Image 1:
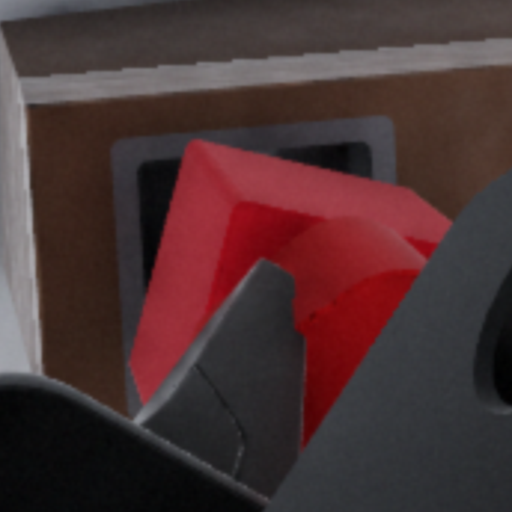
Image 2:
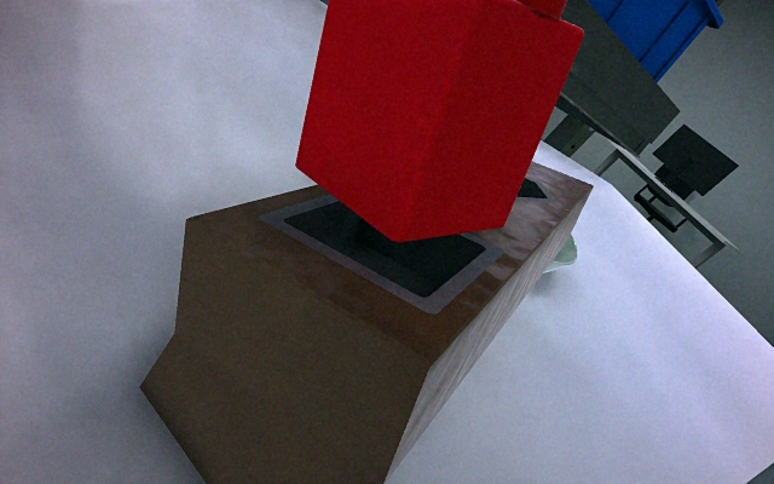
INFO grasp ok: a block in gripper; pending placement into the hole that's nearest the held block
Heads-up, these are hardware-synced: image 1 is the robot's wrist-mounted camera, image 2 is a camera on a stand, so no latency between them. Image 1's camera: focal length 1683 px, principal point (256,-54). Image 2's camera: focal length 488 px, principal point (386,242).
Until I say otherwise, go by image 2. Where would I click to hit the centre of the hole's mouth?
(391,235)

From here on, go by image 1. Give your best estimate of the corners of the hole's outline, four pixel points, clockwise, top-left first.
(136,161), (370,140), (382,369), (151,395)

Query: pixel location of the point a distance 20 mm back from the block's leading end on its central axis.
(305,324)

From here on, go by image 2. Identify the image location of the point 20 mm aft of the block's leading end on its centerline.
(432,94)

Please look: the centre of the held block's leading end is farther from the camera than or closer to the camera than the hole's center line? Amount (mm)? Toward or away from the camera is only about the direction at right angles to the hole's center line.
0.2 mm farther

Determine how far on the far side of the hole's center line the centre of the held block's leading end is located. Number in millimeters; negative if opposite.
+0.2

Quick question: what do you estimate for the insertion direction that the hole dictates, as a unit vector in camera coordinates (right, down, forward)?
[-0.26, 0.87, 0.42]

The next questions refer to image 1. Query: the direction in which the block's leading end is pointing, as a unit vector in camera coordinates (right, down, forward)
[-0.18, -0.07, 0.98]

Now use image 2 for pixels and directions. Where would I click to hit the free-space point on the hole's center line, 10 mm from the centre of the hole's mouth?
(405,189)

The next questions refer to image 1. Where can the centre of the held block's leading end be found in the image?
(272,278)

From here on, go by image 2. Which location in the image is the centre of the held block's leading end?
(400,196)

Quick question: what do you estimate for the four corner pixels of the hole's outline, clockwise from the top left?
(280,219), (369,191), (487,248), (425,299)

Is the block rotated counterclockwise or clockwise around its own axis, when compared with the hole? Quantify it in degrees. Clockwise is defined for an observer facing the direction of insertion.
18° clockwise

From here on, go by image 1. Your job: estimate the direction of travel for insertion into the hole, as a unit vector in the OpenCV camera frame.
[-0.17, -0.06, 0.98]

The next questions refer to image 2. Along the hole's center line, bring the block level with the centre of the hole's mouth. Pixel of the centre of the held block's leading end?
(389,233)

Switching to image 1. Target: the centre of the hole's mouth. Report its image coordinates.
(261,267)

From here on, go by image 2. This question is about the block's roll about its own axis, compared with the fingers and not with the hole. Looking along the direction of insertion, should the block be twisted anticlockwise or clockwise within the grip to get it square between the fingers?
clockwise

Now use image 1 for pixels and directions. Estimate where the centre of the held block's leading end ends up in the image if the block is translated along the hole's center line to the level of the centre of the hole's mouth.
(261,263)
